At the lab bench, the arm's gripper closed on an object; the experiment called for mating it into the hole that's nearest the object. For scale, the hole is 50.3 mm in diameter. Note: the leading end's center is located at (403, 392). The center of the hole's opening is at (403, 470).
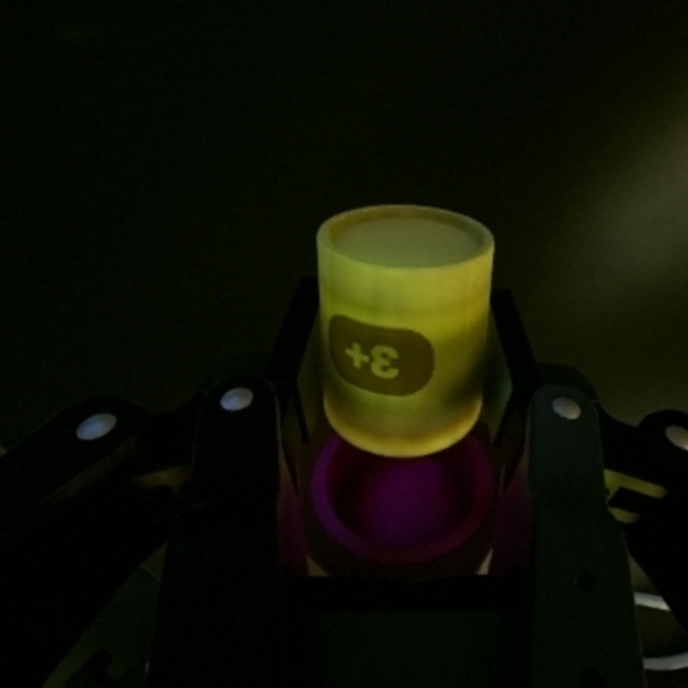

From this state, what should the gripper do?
Tilt the object's tail end 3 degrees away from the camera, pivoting on its leading end. Move the object 7.5 mm toward the camera. Then push it straight in.
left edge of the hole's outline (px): (326, 472)
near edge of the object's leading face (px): (403, 457)
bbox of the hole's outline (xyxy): [326, 416, 480, 547]
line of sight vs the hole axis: 37 degrees
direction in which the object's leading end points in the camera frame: [-0.05, 0.77, 0.63]
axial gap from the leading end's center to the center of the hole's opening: 27.9 mm
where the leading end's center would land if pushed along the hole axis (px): (403, 452)
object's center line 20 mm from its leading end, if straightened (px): (403, 336)
